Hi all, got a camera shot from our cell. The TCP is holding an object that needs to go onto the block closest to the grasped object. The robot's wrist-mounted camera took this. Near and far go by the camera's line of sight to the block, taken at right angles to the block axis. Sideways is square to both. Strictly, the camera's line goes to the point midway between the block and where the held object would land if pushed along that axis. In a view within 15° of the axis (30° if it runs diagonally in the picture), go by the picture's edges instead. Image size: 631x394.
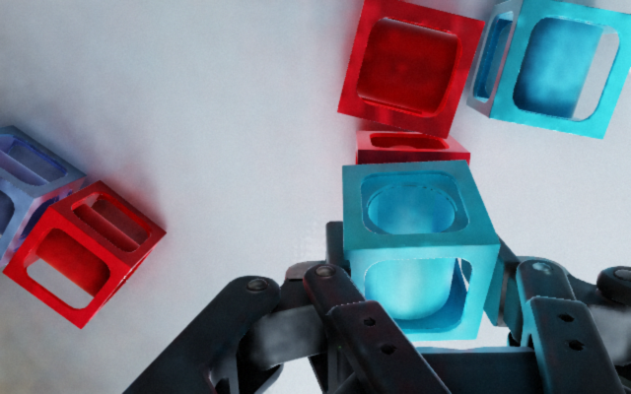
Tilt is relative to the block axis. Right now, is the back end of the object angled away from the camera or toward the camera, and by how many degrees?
Away from the camera, 19 degrees
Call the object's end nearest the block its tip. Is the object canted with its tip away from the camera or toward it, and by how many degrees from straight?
Tip toward the camera, 19°
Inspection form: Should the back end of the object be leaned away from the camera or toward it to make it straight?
The back end should be leaned 19° toward the camera.
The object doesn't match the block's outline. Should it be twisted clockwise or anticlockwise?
clockwise
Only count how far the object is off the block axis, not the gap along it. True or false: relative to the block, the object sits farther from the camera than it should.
False
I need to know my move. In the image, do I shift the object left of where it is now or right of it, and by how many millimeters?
Right of it, 4.6 mm
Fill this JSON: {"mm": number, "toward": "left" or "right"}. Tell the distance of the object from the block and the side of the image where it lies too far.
{"mm": 4.6, "toward": "left"}
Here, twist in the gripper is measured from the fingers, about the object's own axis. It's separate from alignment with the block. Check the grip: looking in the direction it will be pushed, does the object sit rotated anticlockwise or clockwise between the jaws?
It sits rotated anticlockwise between the jaws.
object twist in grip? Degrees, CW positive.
-2°
